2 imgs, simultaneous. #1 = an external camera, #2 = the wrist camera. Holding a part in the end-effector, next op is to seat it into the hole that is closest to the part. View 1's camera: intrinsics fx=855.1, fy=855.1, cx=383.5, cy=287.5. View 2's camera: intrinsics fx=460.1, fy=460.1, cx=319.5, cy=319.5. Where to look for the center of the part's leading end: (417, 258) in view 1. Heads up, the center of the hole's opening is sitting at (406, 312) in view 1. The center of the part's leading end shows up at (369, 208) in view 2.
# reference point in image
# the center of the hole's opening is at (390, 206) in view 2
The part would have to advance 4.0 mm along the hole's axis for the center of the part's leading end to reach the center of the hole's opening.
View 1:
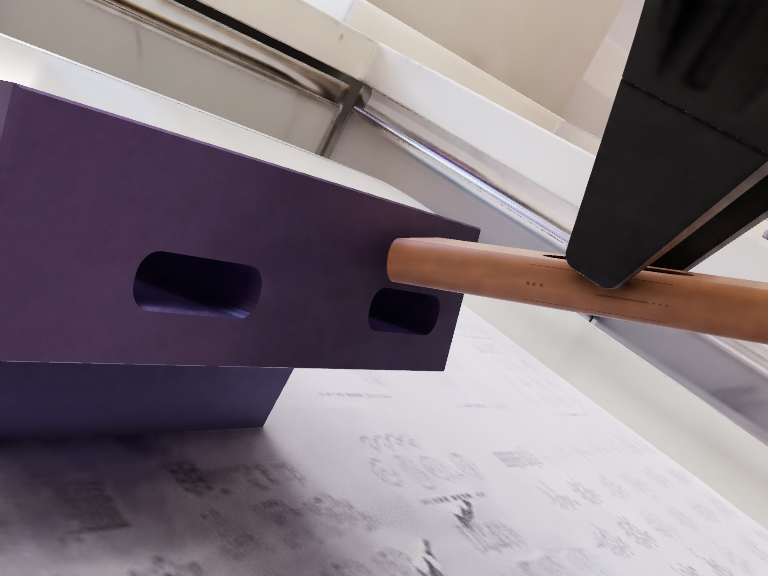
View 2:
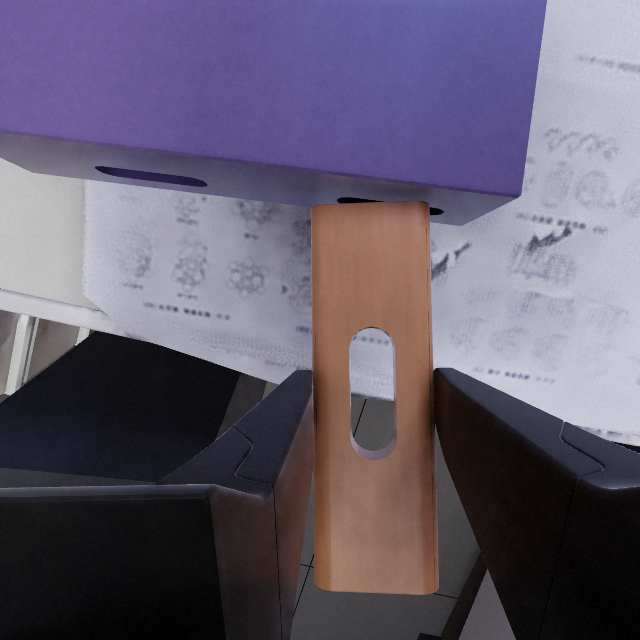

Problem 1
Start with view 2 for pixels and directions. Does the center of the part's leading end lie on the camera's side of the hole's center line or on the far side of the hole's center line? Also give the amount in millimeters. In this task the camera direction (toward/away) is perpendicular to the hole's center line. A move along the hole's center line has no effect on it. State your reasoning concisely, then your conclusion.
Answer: View 2: leading end at (369, 208), hole at (390, 206)
View 1: leading end at (417, 258), hole at (406, 312)
Let g be the gap along the axis, d the offset away from view 2's camera, and s the offset to the right in view 2
s ≈ -5.3 mm
In view 2 it looks 0.9 mm out along the axis: 0.98 g + 0.22 d = 0.9
In view 1 it looks -12.4 mm across the axis (down is positive): 0.97 d - 0.23 s = -12.4
Solving: g = 4.1 mm, d = -14.0 mm
Final answer: Camera's side, 14.0 mm

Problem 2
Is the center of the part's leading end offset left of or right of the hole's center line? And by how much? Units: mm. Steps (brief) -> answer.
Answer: Leading end at (369, 208), hole at (390, 206)
Gap along the axis ≈ 4.0 mm
Pushed straight in, it lands at (371, 192)
Its miss has a component of 20.4 px left
Scale that way ≈ 3.87 px/mm
Offset = 20.4 / 3.87 = 5.3 mm
Final answer: Left, 5.3 mm

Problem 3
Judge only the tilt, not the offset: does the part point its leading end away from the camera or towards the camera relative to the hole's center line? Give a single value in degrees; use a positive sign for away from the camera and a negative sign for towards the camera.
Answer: +5

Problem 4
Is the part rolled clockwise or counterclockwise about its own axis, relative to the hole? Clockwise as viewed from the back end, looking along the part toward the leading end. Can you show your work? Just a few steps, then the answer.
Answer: Across its leading end, its midline runs from (311, 210) to (428, 206)
Matched to the hole, that would run from (311, 208) to (427, 208)
So it's rolled about 7° counterclockwise
Final answer: Counterclockwise

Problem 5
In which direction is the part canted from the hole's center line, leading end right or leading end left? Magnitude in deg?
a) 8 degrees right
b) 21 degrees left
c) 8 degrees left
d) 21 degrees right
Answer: c

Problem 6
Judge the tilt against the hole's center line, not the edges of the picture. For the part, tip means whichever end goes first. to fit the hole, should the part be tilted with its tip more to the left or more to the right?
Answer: right

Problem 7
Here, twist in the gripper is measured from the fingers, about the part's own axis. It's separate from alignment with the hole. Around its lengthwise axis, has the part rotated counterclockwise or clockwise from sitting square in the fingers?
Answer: Counterclockwise
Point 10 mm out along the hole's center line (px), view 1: (440, 323)
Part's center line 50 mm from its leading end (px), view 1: (640, 292)
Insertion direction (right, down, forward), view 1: [-0.78, -0.24, 0.57]
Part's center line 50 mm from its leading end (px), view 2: (372, 414)
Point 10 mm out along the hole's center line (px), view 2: (385, 243)
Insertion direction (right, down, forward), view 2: [0.12, -0.99, -0.04]
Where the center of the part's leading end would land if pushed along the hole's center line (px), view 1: (403, 255)

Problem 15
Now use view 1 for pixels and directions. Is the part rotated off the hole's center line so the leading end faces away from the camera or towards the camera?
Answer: Towards

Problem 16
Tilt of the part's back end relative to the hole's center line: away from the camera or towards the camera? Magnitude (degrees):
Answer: Away, 7 degrees
